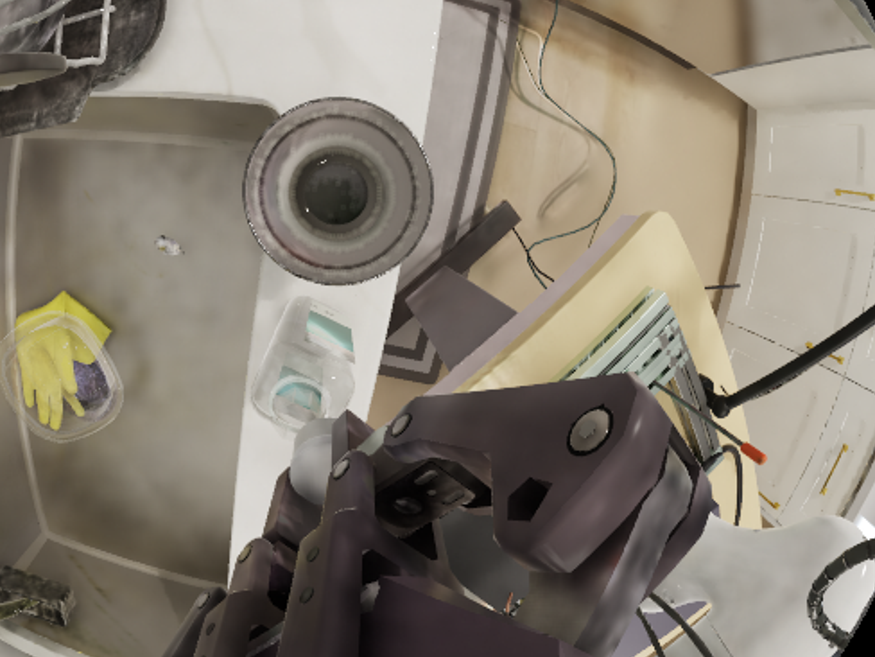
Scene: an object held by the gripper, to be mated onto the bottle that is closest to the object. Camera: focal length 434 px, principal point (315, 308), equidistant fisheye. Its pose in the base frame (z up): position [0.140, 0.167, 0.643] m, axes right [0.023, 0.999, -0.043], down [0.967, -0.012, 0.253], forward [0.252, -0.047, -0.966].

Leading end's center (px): (327, 447)
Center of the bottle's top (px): (296, 422)
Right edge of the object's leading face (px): (361, 449)
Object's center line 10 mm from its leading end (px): (327, 461)
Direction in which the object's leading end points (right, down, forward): [0.02, -0.18, 0.98]
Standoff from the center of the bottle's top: 9 mm
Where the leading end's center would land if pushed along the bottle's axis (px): (328, 433)

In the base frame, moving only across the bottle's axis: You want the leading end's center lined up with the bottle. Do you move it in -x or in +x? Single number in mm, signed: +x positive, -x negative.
-5

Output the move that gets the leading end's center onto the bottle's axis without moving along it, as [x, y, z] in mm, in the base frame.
[-4.9, -11.1, 0.0]

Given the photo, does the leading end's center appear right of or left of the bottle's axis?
Right

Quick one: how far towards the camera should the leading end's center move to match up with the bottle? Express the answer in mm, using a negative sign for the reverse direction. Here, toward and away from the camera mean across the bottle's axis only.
+4

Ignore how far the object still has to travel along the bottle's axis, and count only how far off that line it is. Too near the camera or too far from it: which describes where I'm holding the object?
Too far from it.

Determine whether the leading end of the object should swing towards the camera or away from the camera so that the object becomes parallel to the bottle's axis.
Towards

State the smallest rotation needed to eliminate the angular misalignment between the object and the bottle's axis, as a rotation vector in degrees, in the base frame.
[1, 4, 0]

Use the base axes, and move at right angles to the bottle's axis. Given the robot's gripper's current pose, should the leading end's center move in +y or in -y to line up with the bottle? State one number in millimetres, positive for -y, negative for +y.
+11
